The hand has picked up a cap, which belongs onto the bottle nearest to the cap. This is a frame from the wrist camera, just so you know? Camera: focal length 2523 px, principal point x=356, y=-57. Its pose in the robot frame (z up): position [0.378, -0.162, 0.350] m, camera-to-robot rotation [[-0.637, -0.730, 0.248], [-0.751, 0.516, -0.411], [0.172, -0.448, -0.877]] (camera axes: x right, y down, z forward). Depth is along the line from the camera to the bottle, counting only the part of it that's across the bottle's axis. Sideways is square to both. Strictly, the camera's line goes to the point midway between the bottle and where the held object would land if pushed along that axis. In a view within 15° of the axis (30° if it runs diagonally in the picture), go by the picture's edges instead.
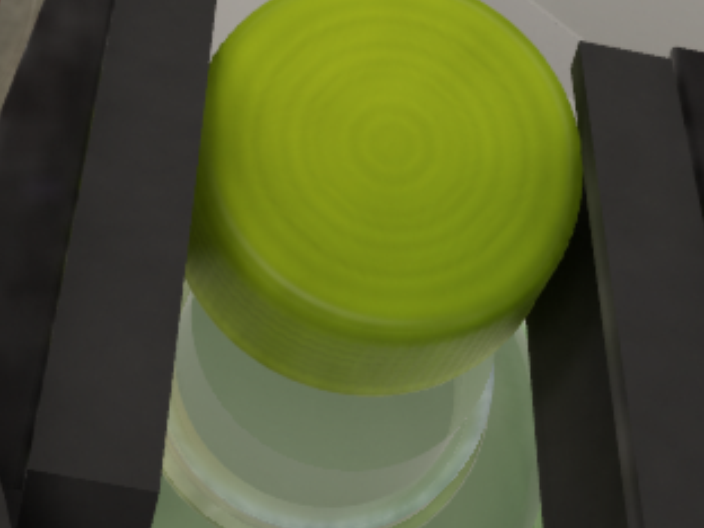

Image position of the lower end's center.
x=361, y=207
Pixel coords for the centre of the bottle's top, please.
x=345, y=318
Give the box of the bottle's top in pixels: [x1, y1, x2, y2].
[191, 173, 496, 469]
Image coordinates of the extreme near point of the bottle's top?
x=277, y=453
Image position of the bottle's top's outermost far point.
x=410, y=190
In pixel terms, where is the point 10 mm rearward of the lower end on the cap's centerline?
x=384, y=159
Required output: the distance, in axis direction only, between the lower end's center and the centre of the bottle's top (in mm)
15.1 mm
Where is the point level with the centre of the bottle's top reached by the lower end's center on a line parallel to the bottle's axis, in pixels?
x=330, y=271
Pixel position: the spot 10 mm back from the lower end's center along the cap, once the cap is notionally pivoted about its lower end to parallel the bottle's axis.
x=385, y=159
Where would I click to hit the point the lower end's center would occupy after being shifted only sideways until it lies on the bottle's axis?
x=378, y=256
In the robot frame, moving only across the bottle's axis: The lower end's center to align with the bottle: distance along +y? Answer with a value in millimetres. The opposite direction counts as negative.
+1.5
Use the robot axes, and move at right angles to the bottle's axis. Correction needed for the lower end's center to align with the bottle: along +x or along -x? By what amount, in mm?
-x, 3.8 mm
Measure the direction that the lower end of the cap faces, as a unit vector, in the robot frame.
[0.00, 0.00, -1.00]
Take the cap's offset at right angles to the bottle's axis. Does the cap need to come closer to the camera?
Yes.
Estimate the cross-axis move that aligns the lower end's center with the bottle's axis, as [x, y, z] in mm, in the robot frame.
[-3.8, 1.5, 0.0]
